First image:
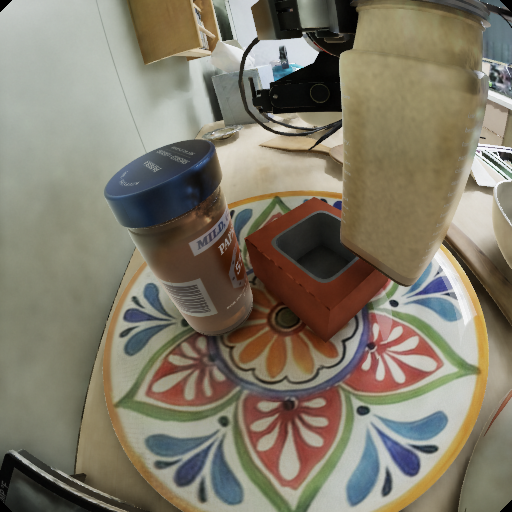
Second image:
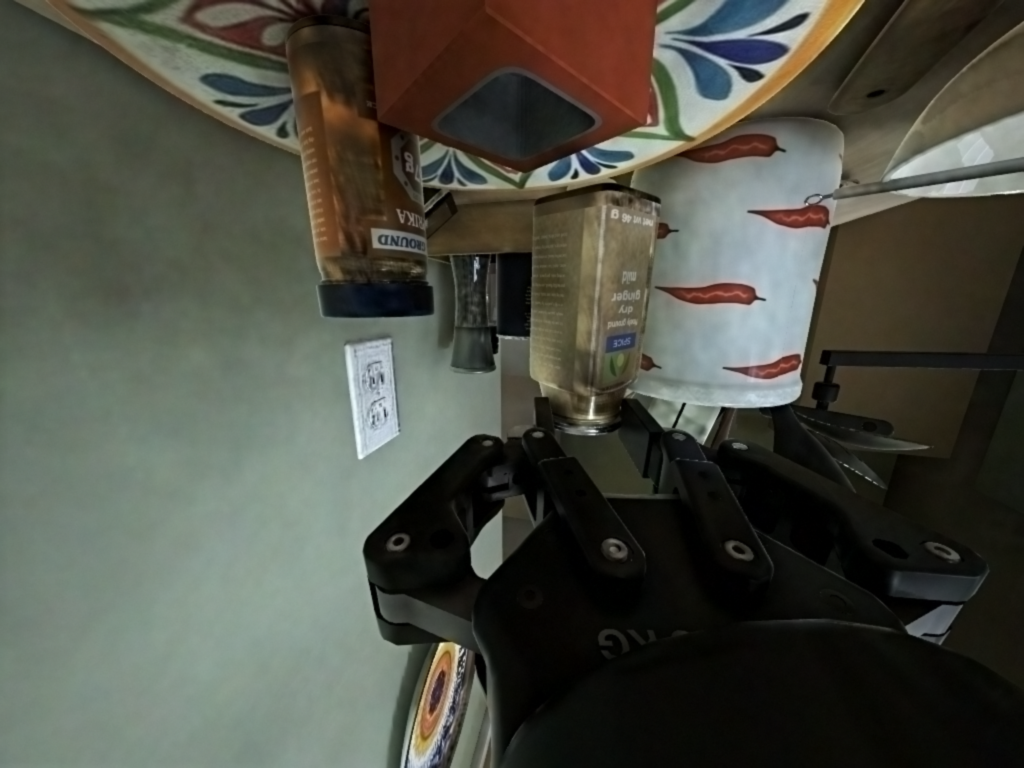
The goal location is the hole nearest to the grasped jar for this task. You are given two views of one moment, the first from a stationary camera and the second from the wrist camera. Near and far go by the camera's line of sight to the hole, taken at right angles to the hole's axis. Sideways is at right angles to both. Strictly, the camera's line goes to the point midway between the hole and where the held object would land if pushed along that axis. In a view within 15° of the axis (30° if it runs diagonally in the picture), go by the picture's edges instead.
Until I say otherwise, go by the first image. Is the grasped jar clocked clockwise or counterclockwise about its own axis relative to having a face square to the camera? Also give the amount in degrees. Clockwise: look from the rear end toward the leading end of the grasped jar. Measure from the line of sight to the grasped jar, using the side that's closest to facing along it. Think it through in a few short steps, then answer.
Across its leading end, its midline runs from (359, 221) to (428, 264)
Square to the camera, that would run from (353, 228) to (432, 255)
So it's rolled about 19° clockwise
Answer: clockwise, 19 degrees

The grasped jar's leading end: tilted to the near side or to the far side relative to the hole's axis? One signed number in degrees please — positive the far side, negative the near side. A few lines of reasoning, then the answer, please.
Leading end at (393, 241)
50 mm back along its center line: (414, 146)
If it were straight, that would be at (412, 143)
The difference has a component of 3.4 px to the near side
At about 1.01 px/mm, that's 3.4 / 1.01 = 3.4 mm
Its rear end leans asin(3.4 / 50) = 4° that way, so its leading end points to the far side
Answer: 4

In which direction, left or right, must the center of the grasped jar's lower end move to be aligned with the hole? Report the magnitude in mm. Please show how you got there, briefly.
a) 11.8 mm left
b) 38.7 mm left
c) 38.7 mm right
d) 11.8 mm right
Leading end at (393, 241), hole at (322, 241)
Gap along the axis ≈ 19.0 mm
Pushed straight in, it lands at (385, 267)
Its miss has a component of 66.5 px right
Scale that way ≈ 1.72 px/mm
Offset = 66.5 / 1.72 = 38.7 mm
Answer: b

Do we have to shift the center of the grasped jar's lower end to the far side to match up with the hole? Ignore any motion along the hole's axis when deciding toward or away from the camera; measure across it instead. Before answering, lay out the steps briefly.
The first image: leading end at (393, 241), hole at (322, 241)
The second image: leading end at (596, 198), hole at (515, 125)
Let g be the gap along the axis, d the offset away from the first image's camera, and s the offset to the right in the first image
s ≈ 38.6 mm
In the first image it looks 0.7 mm out along the axis: 0.73 g + 0.67 d - 0.12 s = 0.7
In the second image it looks 25.3 mm out along the axis: 0.91 g - 0.41 d + 0.07 s = 25.3
Solving: g = 19.1 mm, d = -12.8 mm
Answer: yes
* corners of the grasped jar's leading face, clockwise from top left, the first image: (334, 242), (380, 203), (444, 240), (407, 294)
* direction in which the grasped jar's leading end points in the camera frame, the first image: [0.20, 0.64, 0.74]
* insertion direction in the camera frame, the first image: [0.18, 0.69, 0.70]
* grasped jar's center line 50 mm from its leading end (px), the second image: (587, 314)
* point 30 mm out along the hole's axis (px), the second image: (515, 214)
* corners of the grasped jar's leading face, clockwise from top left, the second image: (527, 199), (611, 178), (667, 198), (587, 212)
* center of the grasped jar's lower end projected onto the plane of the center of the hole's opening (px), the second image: (599, 149)
